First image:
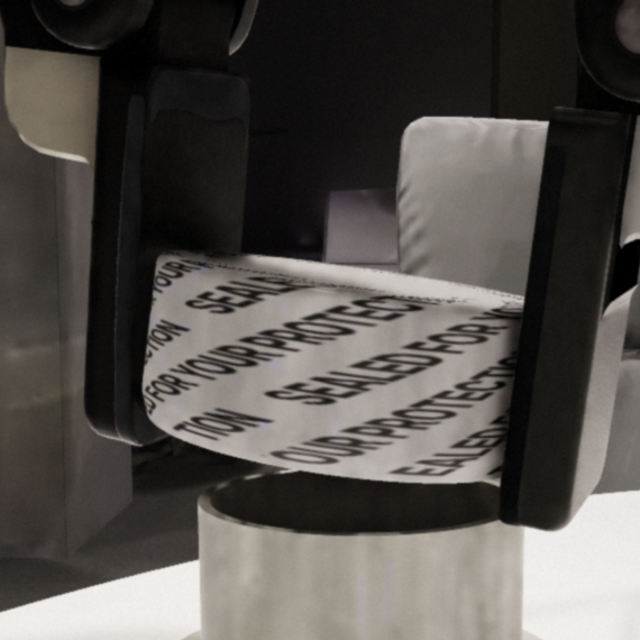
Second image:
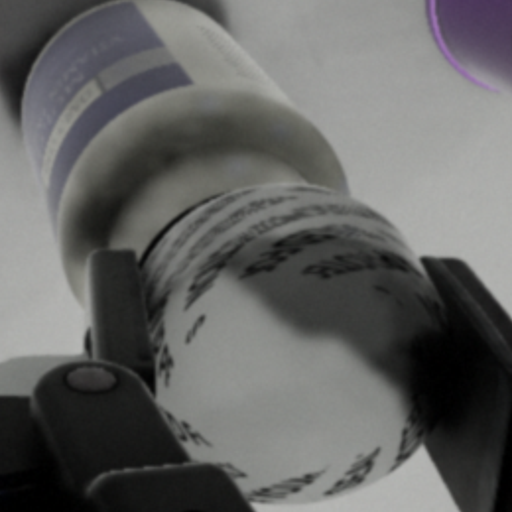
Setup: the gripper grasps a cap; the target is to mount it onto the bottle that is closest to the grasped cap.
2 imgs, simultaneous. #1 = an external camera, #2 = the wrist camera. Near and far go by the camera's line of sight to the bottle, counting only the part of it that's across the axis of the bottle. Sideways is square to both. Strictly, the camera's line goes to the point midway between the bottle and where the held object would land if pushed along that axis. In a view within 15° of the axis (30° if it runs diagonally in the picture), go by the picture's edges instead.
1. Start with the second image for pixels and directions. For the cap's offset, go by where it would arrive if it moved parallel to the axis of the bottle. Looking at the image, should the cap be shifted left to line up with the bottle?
Yes

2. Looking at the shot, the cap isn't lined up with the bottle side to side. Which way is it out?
Right

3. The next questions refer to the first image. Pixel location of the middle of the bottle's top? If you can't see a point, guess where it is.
(361, 496)

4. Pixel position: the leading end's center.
(336, 435)

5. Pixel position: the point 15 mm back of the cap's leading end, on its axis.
(356, 289)

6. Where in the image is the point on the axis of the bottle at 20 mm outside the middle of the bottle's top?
(361, 301)

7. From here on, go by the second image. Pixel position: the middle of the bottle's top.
(245, 298)

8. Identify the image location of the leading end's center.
(274, 311)

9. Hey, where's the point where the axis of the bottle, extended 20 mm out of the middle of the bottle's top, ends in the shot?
(288, 374)

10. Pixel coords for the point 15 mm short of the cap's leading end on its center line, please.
(293, 372)

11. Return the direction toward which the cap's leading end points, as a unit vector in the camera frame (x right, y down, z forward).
[0.01, -0.40, 0.92]

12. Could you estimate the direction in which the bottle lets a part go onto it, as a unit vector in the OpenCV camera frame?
[-0.12, -0.37, 0.92]

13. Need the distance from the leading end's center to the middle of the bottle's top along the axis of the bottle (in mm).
6.5 mm

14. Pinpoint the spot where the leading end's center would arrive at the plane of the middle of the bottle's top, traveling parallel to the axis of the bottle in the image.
(261, 289)

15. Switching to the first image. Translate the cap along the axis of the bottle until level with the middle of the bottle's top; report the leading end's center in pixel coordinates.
(336, 497)
